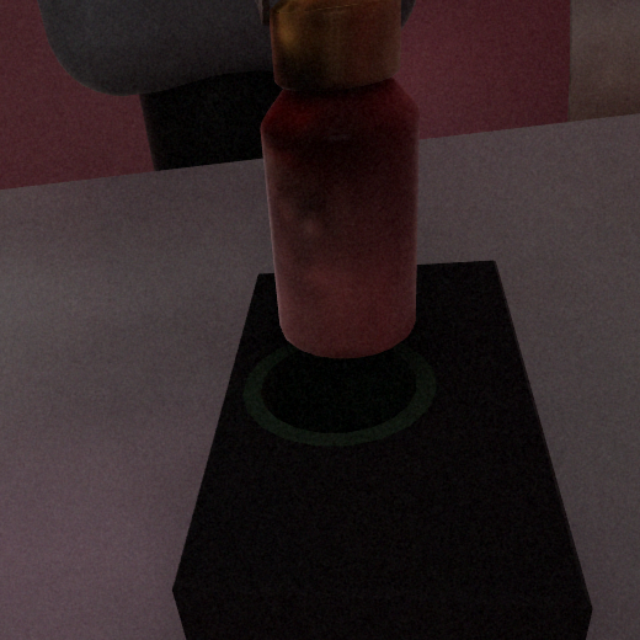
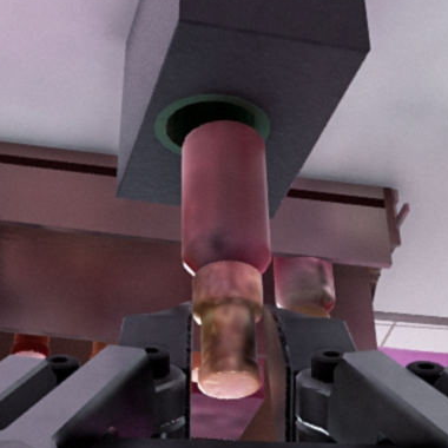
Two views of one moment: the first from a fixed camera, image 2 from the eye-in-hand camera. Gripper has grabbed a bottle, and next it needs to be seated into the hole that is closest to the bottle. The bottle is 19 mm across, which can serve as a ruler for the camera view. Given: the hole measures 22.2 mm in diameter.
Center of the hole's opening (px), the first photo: [337, 384]
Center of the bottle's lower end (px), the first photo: [347, 331]
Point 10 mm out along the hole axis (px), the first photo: [333, 324]
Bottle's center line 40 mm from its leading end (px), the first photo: [335, 25]
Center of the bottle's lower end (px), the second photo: [223, 141]
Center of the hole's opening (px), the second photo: [212, 128]
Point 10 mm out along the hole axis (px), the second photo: [212, 164]
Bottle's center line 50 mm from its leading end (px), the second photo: [230, 347]
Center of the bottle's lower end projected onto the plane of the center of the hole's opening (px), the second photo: [223, 119]
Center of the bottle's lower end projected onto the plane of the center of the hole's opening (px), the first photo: [349, 366]
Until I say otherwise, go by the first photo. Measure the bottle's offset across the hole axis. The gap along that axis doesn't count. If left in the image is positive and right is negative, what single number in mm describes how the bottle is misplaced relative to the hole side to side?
-1.9 mm
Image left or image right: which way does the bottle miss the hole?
Image right
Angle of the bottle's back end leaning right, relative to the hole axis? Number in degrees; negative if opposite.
+1
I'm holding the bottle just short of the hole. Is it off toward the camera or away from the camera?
It's off away from the camera.
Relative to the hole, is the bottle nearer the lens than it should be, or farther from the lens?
Farther
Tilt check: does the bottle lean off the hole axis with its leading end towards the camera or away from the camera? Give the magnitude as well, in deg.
Towards, 2°
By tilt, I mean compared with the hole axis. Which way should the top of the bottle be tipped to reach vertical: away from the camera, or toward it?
toward
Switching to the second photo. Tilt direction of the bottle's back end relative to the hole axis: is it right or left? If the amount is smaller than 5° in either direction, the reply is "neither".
neither
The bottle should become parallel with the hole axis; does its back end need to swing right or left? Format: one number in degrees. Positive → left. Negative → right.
+1
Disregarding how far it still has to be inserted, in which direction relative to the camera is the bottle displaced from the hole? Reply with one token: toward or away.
toward
